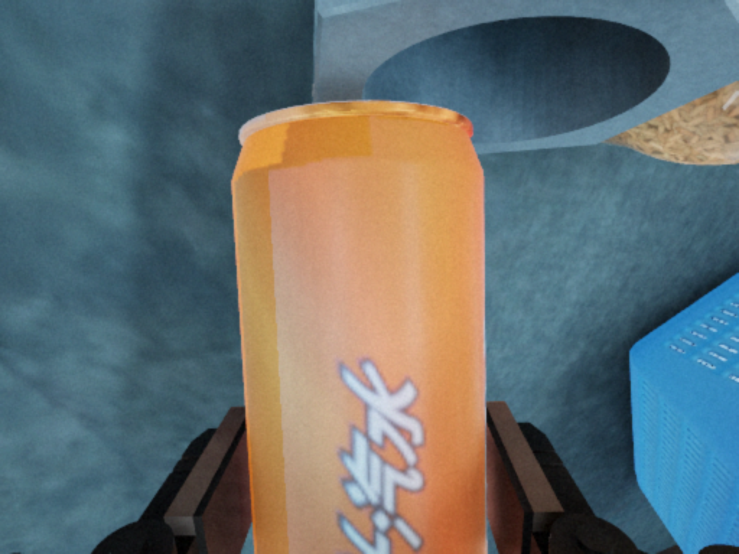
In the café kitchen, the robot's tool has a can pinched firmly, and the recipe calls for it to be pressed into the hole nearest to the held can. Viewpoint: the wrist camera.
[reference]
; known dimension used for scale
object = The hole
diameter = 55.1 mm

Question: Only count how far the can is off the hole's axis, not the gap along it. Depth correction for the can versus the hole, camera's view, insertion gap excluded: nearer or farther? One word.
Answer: nearer
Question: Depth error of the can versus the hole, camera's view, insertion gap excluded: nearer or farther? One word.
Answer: farther
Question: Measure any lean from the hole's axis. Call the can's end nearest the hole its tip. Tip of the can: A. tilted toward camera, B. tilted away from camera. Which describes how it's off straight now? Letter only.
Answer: A
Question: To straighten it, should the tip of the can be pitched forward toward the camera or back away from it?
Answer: The tip should be pitched back away from the camera.
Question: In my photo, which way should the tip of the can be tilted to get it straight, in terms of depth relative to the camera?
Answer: Away from the camera
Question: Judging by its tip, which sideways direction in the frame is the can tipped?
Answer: Left
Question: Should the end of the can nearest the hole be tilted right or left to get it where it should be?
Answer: right
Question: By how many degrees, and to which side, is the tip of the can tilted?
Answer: 3° to the left
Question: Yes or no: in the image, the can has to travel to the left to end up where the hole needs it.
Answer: No
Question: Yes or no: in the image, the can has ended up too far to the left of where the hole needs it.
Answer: Yes
